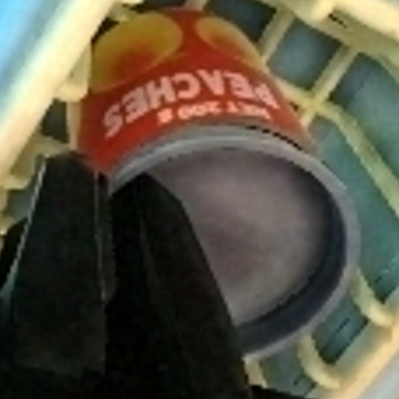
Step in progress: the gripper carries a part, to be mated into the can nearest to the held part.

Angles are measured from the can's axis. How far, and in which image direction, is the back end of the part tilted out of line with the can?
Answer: 4° to the left
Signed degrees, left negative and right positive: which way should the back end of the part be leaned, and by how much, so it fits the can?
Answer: +4°
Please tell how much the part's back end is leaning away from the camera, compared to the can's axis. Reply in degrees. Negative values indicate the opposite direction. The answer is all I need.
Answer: -1
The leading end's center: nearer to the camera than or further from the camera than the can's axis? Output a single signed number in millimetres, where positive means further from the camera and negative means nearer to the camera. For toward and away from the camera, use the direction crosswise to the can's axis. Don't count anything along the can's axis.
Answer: -3
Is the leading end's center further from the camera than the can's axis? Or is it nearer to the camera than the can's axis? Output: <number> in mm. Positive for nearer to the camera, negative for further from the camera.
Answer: 3
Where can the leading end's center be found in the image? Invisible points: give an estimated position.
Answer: (208, 233)
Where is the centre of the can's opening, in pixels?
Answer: (210, 231)
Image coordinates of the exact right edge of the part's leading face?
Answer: (332, 197)
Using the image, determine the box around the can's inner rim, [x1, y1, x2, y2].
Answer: [83, 125, 331, 327]
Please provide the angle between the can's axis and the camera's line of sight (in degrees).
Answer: 45°
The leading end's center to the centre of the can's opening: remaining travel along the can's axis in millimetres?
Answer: 3 mm
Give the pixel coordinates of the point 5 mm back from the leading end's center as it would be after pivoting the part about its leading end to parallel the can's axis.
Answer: (213, 249)
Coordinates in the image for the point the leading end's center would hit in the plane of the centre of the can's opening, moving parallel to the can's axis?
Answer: (205, 223)
